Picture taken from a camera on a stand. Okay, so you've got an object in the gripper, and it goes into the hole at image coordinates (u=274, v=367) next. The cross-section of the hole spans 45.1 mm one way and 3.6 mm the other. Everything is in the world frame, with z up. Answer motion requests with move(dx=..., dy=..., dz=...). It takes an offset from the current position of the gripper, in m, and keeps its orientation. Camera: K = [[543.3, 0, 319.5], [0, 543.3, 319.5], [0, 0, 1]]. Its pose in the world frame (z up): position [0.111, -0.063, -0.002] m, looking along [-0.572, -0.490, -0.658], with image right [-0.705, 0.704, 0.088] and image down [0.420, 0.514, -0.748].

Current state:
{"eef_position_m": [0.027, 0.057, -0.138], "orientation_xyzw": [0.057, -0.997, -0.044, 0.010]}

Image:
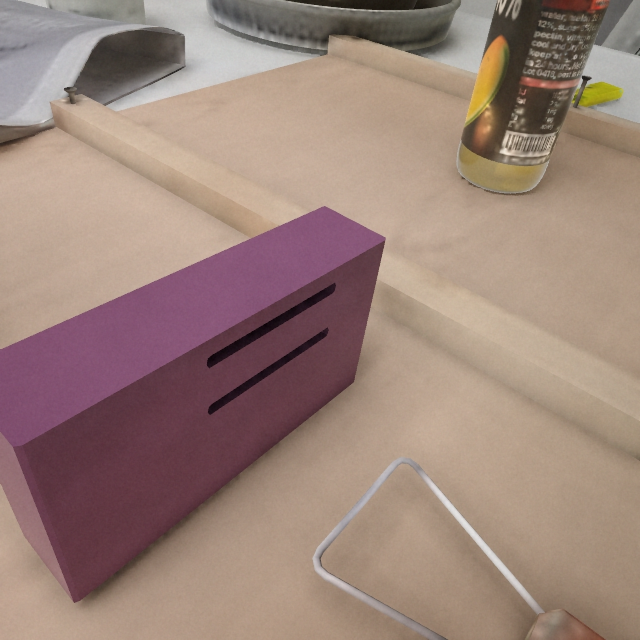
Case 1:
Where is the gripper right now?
[0.027, 0.057, -0.138]
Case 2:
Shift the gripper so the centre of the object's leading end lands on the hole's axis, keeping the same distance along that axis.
move(dx=-0.002, dy=0.000, dz=0.023)
